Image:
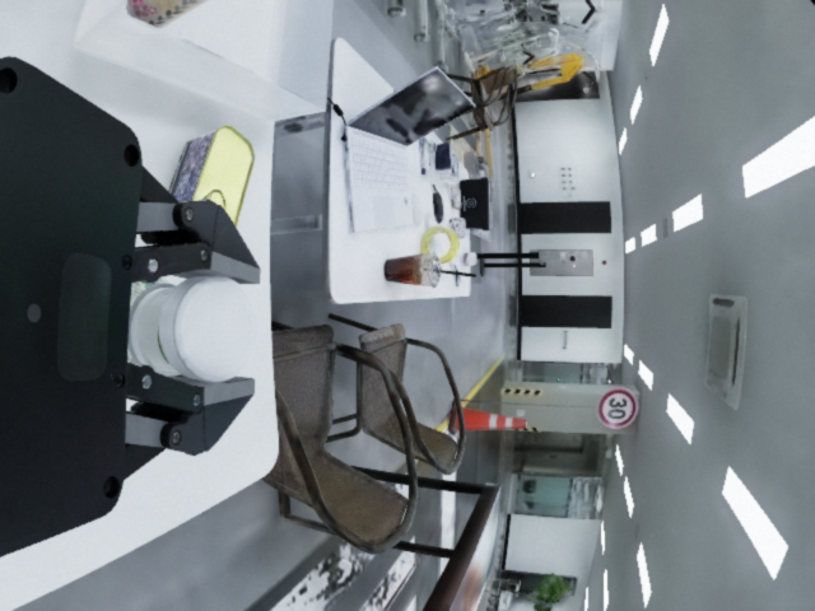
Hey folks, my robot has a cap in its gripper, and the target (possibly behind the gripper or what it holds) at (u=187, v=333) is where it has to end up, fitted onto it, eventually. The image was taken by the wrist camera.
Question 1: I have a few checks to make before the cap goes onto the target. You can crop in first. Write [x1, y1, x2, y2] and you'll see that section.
[90, 240, 290, 440]
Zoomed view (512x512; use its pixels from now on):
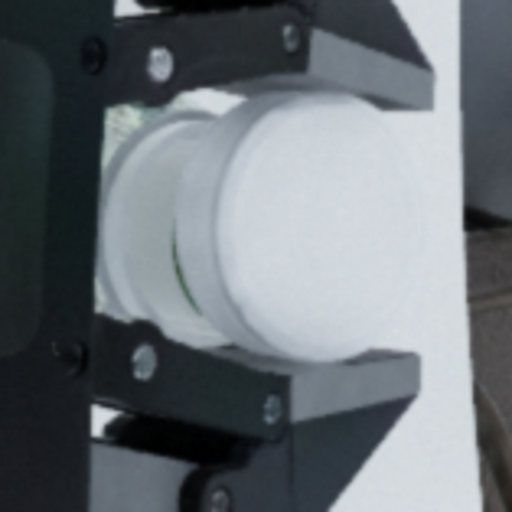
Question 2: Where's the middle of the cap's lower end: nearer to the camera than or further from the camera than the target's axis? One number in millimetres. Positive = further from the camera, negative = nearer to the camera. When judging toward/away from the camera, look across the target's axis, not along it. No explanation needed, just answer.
-6.6
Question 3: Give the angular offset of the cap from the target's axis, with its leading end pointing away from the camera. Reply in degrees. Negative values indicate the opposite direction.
8
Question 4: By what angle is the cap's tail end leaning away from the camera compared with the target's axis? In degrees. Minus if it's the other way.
-8
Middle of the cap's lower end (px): [288, 224]
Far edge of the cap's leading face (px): [388, 232]
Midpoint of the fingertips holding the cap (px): [356, 229]
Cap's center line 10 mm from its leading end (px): [325, 226]
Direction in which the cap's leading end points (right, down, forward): [-0.87, 0.00, 0.49]
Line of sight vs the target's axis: 39°
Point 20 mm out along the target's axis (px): [328, 245]
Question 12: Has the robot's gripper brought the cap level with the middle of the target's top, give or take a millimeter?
No
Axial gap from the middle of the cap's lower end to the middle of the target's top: 17.7 mm
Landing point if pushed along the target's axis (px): [218, 219]
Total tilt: 8°
